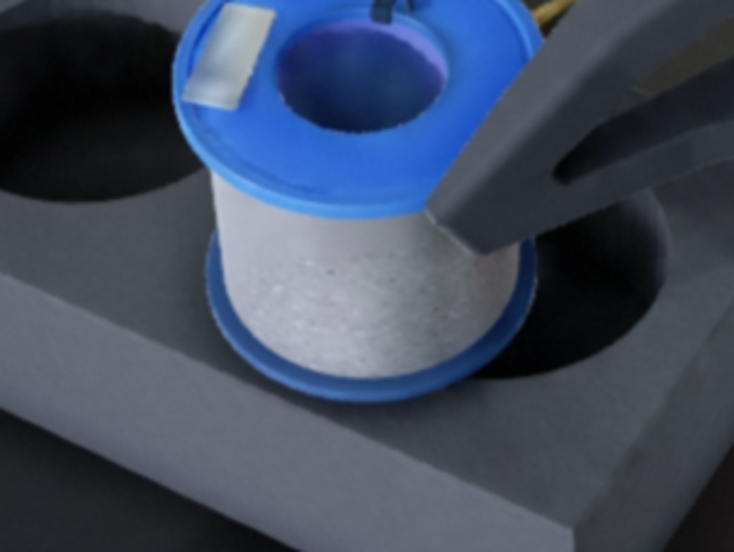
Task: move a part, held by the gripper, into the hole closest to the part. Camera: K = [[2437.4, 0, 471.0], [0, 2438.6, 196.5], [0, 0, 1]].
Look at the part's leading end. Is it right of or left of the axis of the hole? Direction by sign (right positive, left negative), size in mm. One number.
-17.5

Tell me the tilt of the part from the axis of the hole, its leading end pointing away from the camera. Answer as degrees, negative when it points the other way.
3.9

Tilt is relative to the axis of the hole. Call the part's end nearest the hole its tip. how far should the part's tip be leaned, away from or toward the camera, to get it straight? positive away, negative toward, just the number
-3.9°

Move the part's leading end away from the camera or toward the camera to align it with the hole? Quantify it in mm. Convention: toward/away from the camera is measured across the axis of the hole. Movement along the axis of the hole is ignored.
Away, 6.6 mm

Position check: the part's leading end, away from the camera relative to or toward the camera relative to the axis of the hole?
Toward

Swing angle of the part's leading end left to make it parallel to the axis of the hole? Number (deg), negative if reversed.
-1.4

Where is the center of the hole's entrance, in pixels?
(491, 244)

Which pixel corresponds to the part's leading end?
(372, 271)

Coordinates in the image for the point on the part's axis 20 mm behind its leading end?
(366, 177)

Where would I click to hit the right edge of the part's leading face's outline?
(536, 263)

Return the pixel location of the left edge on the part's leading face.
(207, 279)

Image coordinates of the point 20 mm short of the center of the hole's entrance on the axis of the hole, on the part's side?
(487, 145)

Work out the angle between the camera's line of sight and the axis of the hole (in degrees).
44.3°

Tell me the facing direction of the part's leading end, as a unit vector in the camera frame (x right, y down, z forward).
[0.00, 0.66, 0.75]

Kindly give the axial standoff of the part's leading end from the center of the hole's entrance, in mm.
3.0 mm

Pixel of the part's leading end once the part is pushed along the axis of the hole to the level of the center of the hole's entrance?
(373, 285)
